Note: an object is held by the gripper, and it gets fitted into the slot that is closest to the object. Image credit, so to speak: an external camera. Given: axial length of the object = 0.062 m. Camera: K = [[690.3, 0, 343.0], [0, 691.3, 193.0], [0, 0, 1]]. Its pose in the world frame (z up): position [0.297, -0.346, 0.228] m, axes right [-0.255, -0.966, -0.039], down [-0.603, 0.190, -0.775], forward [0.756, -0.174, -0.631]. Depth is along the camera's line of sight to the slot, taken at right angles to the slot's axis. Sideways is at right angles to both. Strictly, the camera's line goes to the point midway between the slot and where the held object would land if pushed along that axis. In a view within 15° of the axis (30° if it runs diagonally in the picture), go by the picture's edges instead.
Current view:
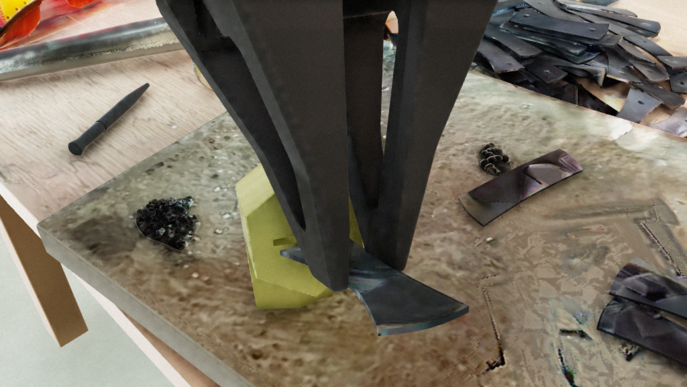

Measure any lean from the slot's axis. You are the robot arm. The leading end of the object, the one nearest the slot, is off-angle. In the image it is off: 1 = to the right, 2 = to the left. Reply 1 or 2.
2
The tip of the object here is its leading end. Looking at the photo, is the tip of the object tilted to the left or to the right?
To the left.
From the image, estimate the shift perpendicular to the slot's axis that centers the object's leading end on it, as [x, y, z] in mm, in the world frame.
[0.0, 0.0, 0.1]
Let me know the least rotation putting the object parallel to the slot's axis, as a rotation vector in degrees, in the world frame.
[-5, 2, -11]
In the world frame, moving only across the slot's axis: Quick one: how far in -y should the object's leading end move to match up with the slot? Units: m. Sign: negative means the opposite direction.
0.0000
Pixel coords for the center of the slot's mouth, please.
(306, 237)
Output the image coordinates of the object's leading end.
(310, 243)
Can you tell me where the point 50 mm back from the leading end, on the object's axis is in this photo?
(401, 304)
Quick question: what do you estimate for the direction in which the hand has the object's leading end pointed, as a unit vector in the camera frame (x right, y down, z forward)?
[-0.42, -0.19, 0.89]
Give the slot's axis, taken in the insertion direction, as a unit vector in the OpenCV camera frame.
[-0.21, -0.21, 0.95]
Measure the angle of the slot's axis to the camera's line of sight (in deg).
18°
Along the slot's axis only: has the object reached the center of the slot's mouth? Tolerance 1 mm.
No
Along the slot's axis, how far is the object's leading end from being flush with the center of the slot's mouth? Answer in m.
0.0057 m
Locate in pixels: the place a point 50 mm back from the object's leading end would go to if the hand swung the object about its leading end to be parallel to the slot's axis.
(351, 311)
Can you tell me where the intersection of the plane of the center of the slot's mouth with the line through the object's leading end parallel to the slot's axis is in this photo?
(306, 237)
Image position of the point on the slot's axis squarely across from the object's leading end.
(310, 242)
